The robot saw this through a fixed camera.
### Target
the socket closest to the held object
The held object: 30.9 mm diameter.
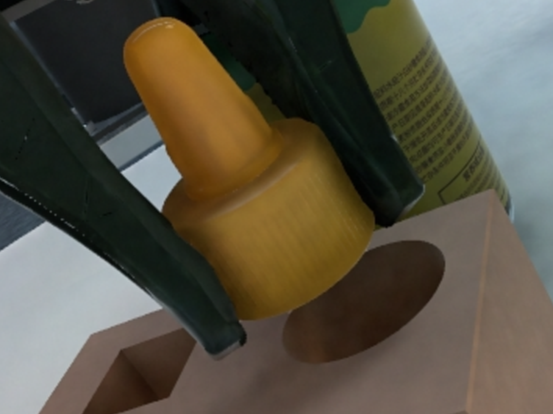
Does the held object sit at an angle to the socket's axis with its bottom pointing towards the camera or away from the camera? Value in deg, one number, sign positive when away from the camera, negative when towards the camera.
+4
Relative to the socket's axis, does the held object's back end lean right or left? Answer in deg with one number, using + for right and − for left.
0
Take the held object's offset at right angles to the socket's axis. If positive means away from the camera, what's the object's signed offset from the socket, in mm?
+3.8 mm
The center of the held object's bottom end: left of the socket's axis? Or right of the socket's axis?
Left
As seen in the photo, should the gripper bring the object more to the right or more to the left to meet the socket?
It should bring it more to the right.
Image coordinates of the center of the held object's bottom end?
(296, 258)
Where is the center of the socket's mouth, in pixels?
(362, 298)
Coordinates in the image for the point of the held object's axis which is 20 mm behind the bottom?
(235, 166)
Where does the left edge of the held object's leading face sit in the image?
(219, 307)
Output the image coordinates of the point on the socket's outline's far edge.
(339, 265)
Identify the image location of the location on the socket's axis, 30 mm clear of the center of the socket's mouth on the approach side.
(273, 157)
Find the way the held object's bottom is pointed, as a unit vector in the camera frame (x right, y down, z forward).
[0.44, 0.76, 0.48]
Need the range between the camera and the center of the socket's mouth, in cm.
16.0 cm
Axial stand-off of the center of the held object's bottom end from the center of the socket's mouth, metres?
0.0114 m
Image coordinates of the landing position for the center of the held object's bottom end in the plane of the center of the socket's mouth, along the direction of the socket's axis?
(328, 308)
